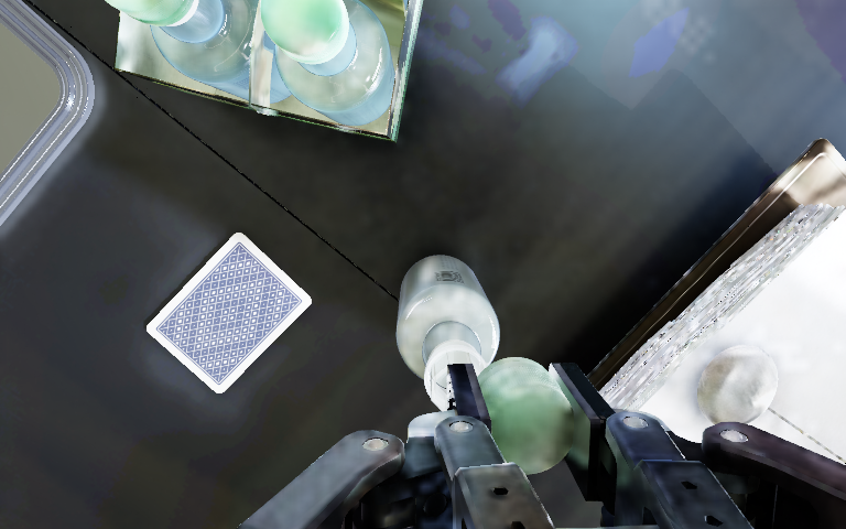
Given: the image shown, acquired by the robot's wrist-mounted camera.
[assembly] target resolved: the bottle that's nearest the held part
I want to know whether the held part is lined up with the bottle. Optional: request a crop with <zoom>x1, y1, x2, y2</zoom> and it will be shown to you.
<zoom>360, 270, 590, 500</zoom>
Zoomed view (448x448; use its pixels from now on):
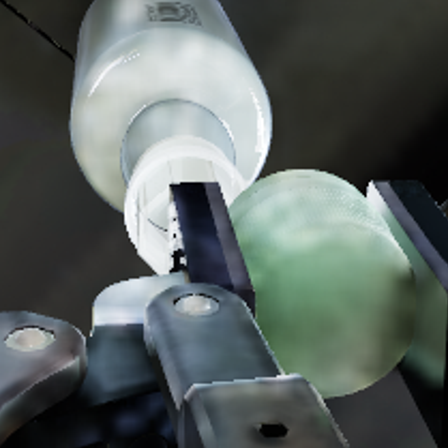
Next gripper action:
Swing the held part's tail end 2° to the near side, pivoting on its leading end. Shift the held part 15.5 mm left and 8.0 mm to the far side. Then slide it straight on.
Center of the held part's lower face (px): [297, 248]
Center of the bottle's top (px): [192, 233]
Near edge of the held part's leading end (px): [275, 172]
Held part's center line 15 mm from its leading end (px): [319, 297]
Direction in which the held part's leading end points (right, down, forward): [-0.05, -0.20, 0.98]
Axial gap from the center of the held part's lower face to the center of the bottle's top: 35.7 mm
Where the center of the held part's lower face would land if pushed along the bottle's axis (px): [263, 169]
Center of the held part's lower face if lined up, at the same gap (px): [211, 326]
